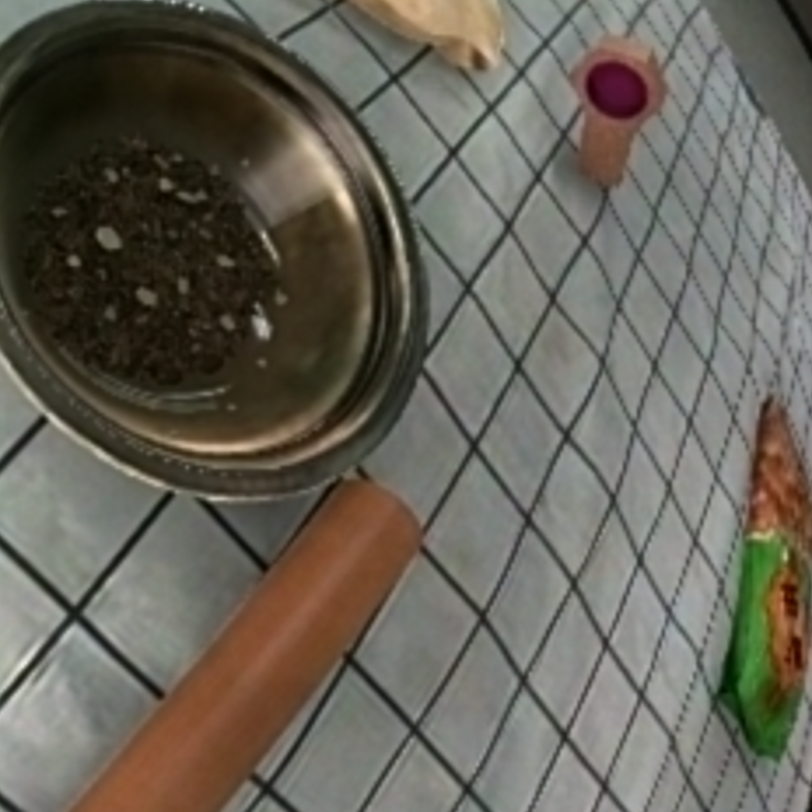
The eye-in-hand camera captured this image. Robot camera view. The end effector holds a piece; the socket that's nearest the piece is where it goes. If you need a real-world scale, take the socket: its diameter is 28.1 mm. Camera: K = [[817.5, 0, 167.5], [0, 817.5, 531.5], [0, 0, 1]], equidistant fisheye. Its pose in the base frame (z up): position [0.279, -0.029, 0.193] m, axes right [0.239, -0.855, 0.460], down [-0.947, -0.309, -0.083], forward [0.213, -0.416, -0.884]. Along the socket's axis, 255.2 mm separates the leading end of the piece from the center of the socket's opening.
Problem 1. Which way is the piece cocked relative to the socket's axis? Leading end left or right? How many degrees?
right, 6.3°

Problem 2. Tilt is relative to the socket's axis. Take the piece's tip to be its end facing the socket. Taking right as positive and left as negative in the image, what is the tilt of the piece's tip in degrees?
6.3°

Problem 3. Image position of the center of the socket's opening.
x=616, y=90

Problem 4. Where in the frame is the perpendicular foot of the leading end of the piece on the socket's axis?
x=407, y=528

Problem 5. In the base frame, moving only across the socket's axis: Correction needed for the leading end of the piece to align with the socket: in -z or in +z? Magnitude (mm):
+z, 4.9 mm

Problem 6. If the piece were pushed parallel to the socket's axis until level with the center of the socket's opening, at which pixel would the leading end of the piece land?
x=600, y=85

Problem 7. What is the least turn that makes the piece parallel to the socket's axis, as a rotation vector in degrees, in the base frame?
[1, 3, 5]

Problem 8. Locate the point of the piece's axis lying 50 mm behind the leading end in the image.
x=262, y=668

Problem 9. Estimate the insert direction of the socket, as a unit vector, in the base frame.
[0.93, -0.38, 0.00]

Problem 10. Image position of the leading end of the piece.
x=380, y=515

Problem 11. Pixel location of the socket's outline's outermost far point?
x=605, y=114

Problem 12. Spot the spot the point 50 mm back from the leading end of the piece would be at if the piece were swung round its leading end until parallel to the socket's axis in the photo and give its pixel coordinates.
x=282, y=681
